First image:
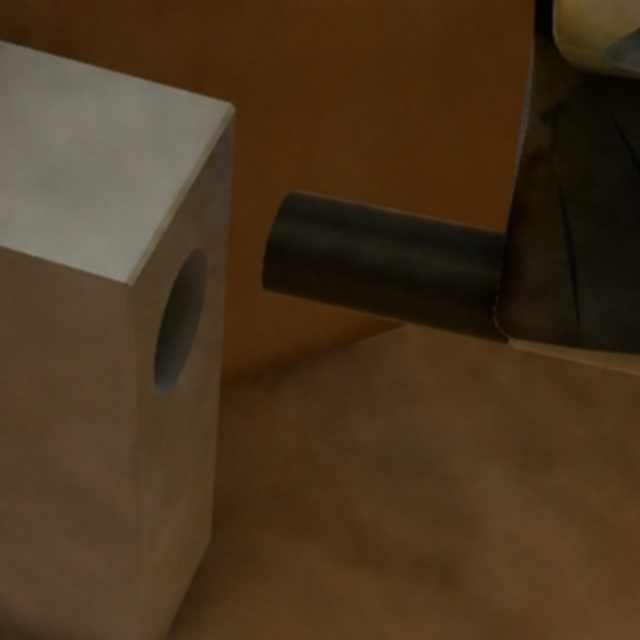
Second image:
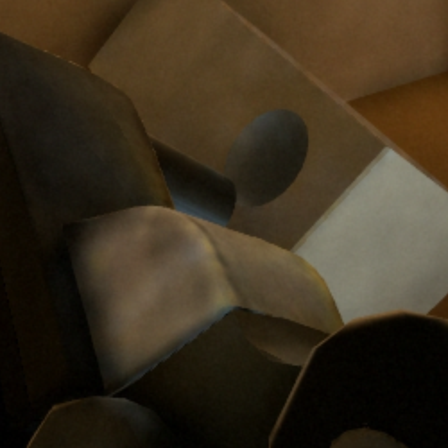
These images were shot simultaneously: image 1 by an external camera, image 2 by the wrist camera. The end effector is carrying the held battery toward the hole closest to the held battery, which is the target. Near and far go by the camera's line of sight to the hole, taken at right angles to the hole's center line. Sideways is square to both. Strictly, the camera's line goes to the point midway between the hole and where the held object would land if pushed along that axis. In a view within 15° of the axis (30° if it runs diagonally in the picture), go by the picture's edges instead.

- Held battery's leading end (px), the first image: (274, 241)
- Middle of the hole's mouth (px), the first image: (181, 322)
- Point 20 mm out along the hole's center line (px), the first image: (364, 377)
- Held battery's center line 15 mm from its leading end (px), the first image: (416, 271)
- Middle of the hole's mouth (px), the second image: (264, 157)
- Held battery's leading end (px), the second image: (208, 209)
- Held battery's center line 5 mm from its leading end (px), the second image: (183, 197)
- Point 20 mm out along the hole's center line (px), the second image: (167, 94)
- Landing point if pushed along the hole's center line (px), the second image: (239, 227)
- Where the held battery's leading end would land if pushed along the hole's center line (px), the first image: (213, 223)
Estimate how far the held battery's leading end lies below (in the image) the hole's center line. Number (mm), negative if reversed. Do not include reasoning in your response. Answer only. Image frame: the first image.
-10.4
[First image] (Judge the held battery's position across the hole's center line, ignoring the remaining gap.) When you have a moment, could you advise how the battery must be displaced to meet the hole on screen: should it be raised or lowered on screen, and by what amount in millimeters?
Lowered, 10.4 mm
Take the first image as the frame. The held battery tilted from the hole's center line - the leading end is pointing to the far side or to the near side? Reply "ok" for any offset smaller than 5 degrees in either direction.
ok
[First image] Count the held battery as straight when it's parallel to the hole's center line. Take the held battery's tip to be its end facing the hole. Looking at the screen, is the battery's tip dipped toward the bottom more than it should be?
Yes
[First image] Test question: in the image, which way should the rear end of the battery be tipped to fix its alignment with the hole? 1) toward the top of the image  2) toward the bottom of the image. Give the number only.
2
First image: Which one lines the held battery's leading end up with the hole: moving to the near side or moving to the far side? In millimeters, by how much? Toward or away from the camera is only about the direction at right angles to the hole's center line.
2.8 mm to the near side
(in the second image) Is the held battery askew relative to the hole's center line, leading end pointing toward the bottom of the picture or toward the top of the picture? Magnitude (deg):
1 degree up
